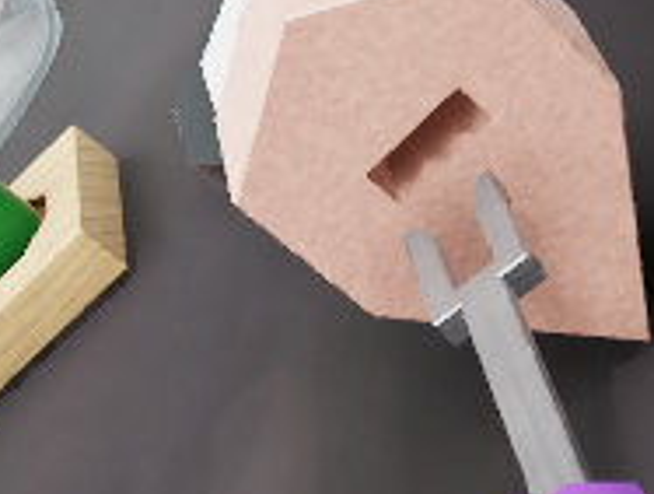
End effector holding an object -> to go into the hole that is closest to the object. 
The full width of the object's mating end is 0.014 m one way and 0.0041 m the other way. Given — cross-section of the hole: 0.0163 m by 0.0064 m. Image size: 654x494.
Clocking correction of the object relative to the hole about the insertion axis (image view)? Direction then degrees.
CCW 6 deg

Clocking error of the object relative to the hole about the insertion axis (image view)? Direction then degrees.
CW 6 deg

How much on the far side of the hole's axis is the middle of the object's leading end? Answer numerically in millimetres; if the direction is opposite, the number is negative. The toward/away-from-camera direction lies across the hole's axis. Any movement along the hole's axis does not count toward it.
8

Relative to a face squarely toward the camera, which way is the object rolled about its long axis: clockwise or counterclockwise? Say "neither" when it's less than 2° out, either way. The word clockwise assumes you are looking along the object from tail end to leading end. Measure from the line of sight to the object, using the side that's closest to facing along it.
Counterclockwise

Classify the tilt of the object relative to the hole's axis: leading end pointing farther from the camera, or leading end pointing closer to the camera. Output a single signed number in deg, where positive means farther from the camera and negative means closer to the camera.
0

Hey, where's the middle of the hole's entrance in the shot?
(428, 146)

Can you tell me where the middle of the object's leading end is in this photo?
(454, 212)

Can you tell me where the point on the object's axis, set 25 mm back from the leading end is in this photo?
(494, 314)

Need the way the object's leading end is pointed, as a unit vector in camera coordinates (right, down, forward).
[-0.22, -0.51, 0.83]

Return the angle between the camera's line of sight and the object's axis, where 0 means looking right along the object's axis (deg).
30

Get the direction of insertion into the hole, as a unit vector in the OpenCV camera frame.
[-0.22, -0.50, 0.84]

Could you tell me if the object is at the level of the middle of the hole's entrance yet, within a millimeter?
No

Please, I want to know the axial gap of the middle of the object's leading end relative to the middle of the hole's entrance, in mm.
3

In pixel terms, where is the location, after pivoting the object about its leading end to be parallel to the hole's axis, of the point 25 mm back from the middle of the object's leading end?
(494, 312)

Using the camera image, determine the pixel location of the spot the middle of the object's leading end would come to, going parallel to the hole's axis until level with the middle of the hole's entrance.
(449, 201)

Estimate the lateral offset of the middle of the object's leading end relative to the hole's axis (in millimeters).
8
